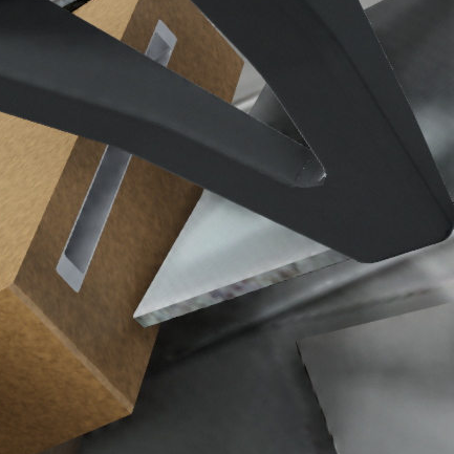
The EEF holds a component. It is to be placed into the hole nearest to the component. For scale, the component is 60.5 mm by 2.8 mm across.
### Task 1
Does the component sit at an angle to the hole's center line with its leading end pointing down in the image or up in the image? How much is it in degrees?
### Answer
Up, 2.2 degrees
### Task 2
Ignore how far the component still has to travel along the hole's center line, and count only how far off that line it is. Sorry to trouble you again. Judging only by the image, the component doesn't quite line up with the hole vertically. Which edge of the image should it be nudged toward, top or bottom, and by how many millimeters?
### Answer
Top, 13 mm
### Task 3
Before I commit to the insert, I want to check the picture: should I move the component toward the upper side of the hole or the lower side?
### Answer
Move it toward the upper side in the picture.
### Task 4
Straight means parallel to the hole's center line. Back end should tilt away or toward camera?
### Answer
away
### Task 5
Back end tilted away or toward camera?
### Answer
toward
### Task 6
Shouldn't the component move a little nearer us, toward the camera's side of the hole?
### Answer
Yes
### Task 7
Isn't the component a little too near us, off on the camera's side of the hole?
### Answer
No
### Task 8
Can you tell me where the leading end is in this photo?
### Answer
(219, 180)
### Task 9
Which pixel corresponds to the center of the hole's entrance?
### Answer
(122, 141)
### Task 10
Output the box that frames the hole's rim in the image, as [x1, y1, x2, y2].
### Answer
[63, 31, 171, 275]
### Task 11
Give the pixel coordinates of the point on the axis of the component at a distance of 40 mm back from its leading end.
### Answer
(407, 97)
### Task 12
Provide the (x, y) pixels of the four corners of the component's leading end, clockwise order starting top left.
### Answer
(284, 51), (295, 62), (146, 327), (133, 315)
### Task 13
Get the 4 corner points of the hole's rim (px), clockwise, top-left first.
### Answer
(155, 31), (171, 49), (83, 275), (63, 254)
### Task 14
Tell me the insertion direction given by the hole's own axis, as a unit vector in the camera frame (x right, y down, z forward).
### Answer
[-0.66, 0.43, 0.62]
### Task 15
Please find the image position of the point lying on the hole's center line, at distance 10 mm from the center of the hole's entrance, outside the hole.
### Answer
(170, 114)
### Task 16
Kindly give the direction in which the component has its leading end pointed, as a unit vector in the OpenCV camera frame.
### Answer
[-0.48, 0.30, 0.82]
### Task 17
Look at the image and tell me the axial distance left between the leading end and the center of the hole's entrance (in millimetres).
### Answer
10 mm
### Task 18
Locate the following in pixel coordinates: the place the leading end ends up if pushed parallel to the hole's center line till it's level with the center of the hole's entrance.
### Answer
(172, 205)
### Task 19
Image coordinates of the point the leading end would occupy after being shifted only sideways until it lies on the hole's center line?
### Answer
(169, 115)
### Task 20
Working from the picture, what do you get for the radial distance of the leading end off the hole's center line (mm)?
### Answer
13 mm
